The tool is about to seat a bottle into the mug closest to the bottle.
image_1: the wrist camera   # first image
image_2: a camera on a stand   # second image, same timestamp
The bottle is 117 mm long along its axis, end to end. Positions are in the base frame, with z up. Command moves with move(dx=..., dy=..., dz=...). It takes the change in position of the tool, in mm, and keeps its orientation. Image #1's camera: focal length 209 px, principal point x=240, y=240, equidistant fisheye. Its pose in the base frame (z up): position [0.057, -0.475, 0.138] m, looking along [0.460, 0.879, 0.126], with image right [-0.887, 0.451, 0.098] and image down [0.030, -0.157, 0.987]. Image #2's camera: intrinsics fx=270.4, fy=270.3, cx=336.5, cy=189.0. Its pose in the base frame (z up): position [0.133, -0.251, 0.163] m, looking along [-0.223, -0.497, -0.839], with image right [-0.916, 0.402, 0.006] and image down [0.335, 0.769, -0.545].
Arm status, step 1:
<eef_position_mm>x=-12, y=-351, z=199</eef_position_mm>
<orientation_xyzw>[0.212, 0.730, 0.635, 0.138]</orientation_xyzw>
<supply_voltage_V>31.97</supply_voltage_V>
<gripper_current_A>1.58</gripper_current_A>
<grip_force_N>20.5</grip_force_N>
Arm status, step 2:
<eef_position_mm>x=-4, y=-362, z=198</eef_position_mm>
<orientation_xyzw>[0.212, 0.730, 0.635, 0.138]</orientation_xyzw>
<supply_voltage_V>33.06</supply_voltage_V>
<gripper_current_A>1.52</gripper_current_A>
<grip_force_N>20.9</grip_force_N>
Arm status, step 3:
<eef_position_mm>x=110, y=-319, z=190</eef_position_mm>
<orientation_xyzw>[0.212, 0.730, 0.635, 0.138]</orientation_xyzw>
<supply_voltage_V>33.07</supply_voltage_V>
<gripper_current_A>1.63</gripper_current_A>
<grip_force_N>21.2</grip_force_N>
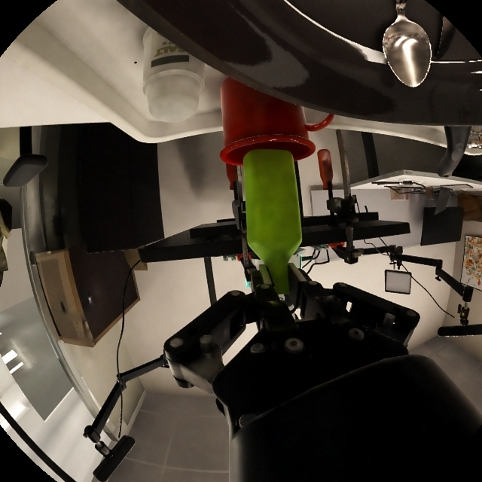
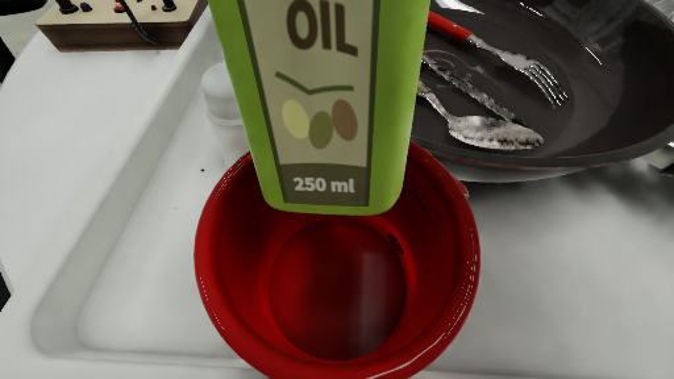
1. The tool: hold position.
move(dx=0, dy=0, dz=0)
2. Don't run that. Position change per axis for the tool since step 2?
x=114, y=43, z=-8
